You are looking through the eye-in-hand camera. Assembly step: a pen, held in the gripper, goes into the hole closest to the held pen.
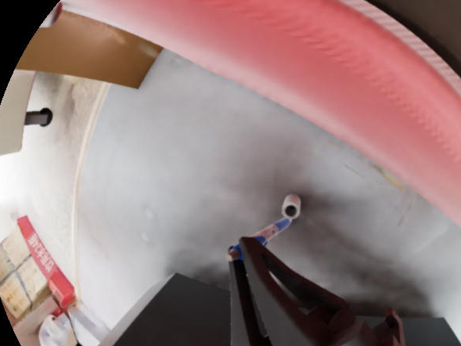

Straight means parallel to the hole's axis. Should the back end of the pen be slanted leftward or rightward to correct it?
It should be slanted rightward.
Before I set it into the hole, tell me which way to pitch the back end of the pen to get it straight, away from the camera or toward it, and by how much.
Away from the camera by 8°
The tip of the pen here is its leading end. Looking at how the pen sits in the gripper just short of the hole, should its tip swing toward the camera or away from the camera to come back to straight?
Its tip should swing 8° toward the camera.
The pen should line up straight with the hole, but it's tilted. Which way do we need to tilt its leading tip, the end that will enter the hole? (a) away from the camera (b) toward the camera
b
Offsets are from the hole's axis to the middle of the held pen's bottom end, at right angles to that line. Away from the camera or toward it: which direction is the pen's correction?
Toward the camera.
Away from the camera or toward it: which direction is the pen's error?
Away from the camera.
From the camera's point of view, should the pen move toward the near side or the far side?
Toward the near side.
